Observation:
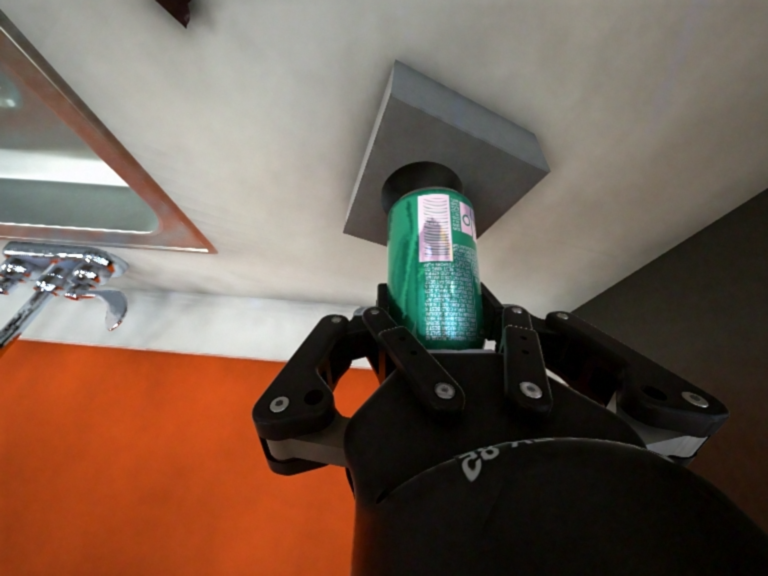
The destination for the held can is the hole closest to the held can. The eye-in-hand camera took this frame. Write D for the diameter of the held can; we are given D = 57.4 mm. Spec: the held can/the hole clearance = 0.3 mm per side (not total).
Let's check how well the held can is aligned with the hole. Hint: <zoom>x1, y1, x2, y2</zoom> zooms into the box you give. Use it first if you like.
<zoom>310, 160, 570, 420</zoom>
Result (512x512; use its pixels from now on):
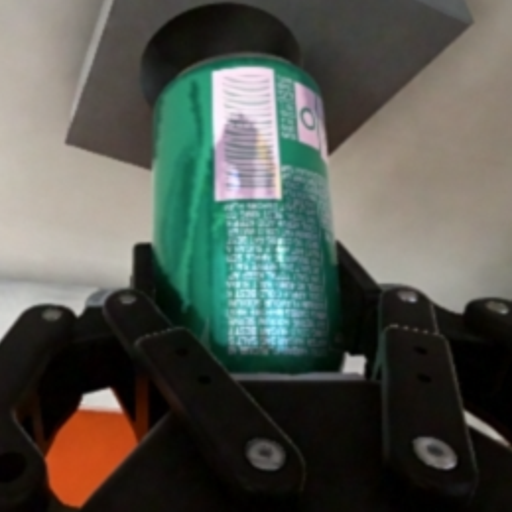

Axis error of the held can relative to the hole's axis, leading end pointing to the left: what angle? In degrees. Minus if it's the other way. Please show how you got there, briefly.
Leading end at (234, 95)
50 mm back along its center line: (239, 230)
If it were straight, that would be at (236, 210)
The difference has a component of 3.9 px to the right
At about 3.25 px/mm, that's 3.9 / 3.25 = 1.2 mm
Its tail end leans asin(1.2 / 50) = 1° that way, so its leading end points to the left
Answer: 1

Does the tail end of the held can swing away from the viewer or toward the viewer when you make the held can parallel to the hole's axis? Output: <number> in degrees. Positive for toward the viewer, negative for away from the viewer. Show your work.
Leading end at (234, 95)
50 mm back along its center line: (239, 230)
If it were straight, that would be at (236, 210)
The difference has a component of 24.4 px away from the viewer
At about 1.81 px/mm, that's 24.4 / 1.81 = 13.5 mm
Its tail end leans asin(13.5 / 50) = 16° that way, so its leading end points toward the viewer
Answer: 16

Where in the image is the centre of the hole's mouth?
(218, 78)

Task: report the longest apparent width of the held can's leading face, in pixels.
141

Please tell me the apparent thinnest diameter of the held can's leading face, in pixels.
78

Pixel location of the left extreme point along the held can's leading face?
(166, 100)

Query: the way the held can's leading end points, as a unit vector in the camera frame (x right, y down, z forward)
[0.01, -0.97, 0.26]

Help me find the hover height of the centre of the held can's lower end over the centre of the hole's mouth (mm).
8.2

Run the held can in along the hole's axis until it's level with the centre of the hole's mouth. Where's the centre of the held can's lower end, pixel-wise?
(234, 79)
